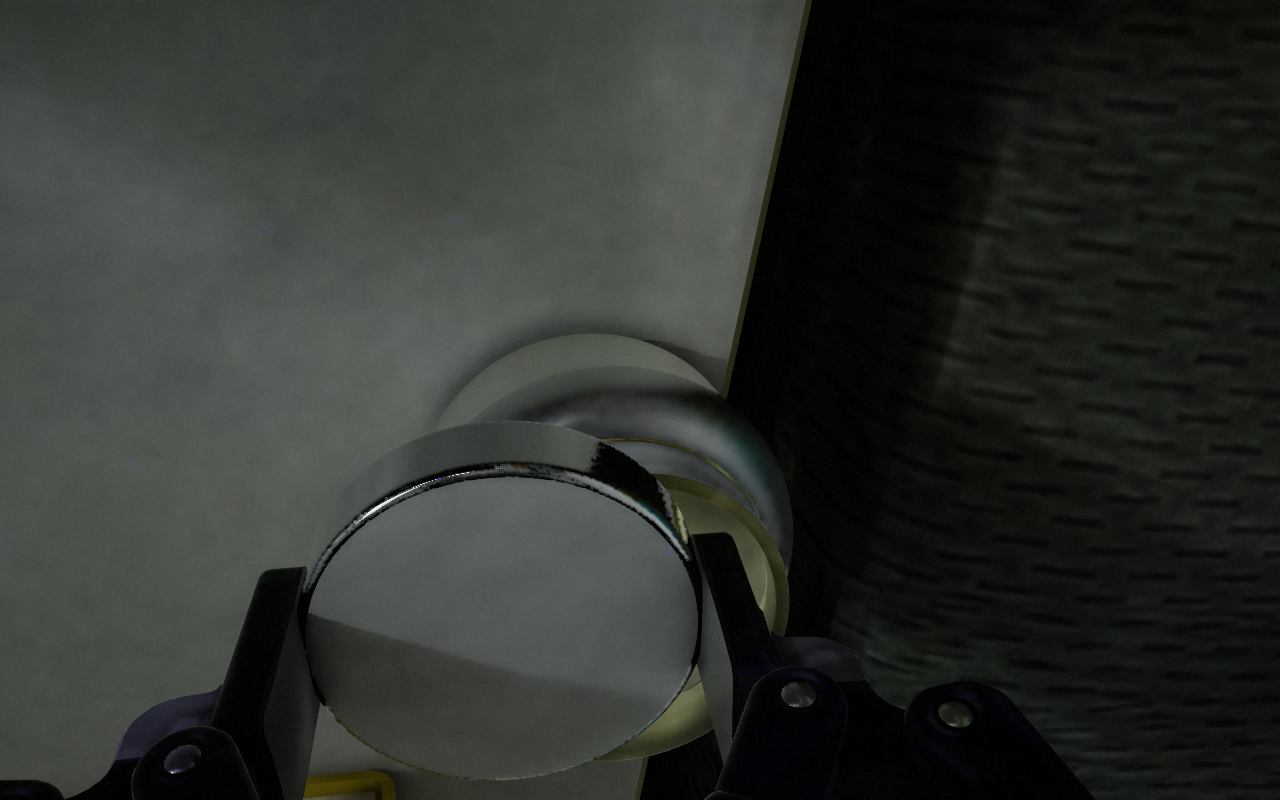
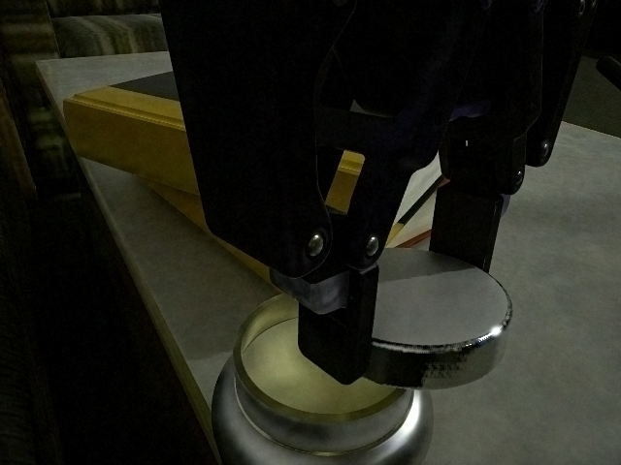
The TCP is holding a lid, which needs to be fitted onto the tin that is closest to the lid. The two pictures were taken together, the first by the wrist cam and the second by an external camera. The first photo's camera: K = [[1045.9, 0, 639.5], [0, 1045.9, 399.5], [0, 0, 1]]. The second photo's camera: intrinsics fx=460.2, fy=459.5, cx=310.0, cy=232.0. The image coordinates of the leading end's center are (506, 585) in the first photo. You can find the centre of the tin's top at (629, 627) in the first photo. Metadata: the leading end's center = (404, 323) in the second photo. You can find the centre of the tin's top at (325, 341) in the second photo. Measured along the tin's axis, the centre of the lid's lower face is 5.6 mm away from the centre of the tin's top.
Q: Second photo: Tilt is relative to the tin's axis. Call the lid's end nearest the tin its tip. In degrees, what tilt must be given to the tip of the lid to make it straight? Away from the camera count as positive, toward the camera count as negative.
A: +7°
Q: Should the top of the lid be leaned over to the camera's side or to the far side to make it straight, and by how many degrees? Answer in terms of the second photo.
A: To the camera's side, 7 degrees.
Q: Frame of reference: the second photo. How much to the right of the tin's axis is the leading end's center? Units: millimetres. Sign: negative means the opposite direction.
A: +25.4
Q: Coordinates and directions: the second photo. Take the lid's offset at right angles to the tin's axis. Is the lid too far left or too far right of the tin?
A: right
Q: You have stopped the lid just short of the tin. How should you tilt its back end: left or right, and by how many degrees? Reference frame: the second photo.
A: Right, 3°
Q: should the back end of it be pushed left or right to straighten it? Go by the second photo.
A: right
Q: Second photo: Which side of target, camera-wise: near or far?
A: Far.
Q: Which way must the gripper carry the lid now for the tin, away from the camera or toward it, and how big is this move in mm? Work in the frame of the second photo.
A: Toward the camera, 8.0 mm.
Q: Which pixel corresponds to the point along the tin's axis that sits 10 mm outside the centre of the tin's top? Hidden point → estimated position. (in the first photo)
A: (640, 660)
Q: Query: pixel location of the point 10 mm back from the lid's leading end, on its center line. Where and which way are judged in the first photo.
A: (506, 624)
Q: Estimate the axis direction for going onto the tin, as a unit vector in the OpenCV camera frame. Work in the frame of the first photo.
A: [-0.19, -0.37, 0.91]
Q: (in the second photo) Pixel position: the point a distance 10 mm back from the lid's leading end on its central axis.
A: (406, 297)
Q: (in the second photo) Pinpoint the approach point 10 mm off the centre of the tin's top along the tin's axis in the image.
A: (326, 318)
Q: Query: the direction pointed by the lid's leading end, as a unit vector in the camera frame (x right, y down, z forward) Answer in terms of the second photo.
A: [0.01, 0.92, 0.39]
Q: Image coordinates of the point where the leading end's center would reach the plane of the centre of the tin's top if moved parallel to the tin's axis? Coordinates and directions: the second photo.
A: (402, 335)
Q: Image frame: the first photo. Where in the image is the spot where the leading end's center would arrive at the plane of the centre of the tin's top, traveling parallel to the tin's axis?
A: (503, 567)
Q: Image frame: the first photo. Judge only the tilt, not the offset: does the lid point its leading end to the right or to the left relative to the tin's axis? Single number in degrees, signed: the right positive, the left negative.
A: +5
